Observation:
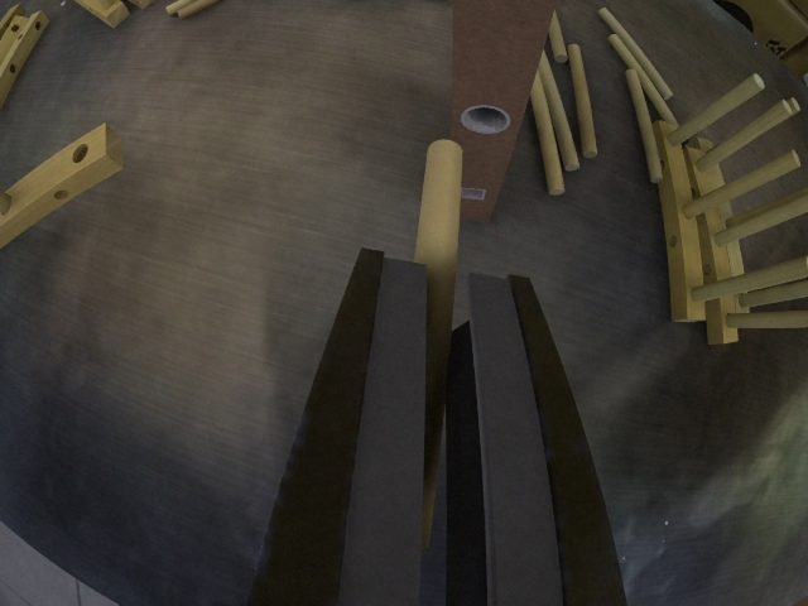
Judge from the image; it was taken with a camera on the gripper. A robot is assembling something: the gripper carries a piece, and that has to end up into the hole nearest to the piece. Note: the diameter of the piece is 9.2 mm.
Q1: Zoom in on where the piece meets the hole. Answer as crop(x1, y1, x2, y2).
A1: crop(270, 20, 580, 330)
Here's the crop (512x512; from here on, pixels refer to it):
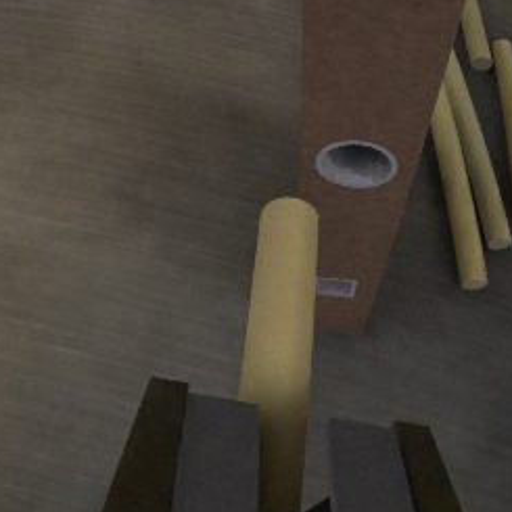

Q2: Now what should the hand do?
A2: Swing the piece's tail end 14° farther from the camera, pivoting on its leading end. Move the piece 10.8 mm right and 6.5 mm farther from the camera. Then slide it straight in.

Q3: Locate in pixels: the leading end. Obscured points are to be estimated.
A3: (289, 216)

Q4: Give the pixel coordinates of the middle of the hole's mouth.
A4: (356, 165)

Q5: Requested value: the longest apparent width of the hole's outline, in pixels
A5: 70

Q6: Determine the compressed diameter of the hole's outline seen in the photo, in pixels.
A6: 40

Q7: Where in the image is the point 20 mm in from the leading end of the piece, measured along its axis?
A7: (281, 313)

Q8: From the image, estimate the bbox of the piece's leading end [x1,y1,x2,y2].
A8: [261, 195, 318, 235]

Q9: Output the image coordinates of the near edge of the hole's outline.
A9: (359, 144)

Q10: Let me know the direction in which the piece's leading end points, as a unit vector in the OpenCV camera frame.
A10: [0.12, -0.92, 0.38]

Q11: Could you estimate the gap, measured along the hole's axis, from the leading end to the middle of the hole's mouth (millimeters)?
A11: 16.2

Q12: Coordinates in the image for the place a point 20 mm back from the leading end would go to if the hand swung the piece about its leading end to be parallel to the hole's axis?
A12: (279, 329)

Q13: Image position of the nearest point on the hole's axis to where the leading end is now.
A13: (353, 241)

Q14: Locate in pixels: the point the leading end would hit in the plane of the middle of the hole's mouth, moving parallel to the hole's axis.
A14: (296, 139)
